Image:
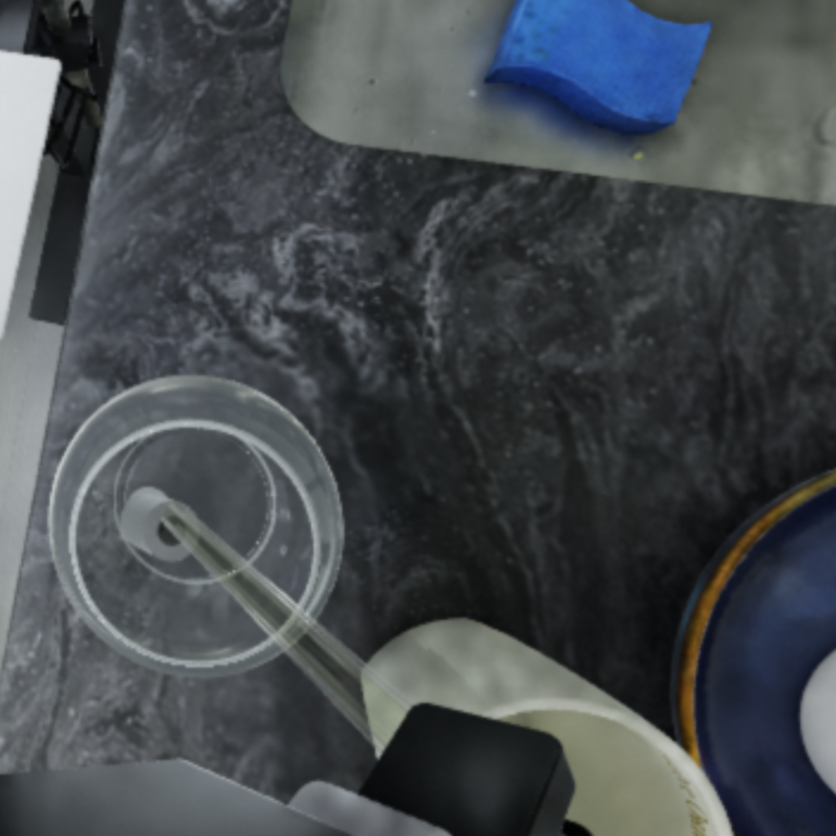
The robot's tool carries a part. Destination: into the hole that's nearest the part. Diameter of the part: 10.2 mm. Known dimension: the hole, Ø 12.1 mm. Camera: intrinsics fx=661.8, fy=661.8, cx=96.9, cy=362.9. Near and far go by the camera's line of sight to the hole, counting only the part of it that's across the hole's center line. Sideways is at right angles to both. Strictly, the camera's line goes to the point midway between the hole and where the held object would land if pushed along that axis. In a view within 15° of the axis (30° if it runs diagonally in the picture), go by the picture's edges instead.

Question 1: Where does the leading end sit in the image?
(173, 515)
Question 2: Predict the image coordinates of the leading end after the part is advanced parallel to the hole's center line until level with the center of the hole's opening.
(166, 513)
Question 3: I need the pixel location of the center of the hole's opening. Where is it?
(171, 530)
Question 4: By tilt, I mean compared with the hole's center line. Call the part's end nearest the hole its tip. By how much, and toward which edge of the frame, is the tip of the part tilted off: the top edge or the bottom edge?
10° toward the top edge
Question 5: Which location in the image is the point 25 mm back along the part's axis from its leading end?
(192, 533)
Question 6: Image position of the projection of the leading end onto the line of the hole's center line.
(178, 533)
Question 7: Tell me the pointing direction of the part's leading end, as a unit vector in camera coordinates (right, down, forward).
[-0.16, -0.03, 0.99]
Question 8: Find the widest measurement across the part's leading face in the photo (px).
26 px
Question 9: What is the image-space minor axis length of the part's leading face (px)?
24 px
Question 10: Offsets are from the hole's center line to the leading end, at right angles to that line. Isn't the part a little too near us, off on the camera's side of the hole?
Yes
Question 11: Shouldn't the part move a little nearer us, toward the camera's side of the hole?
No
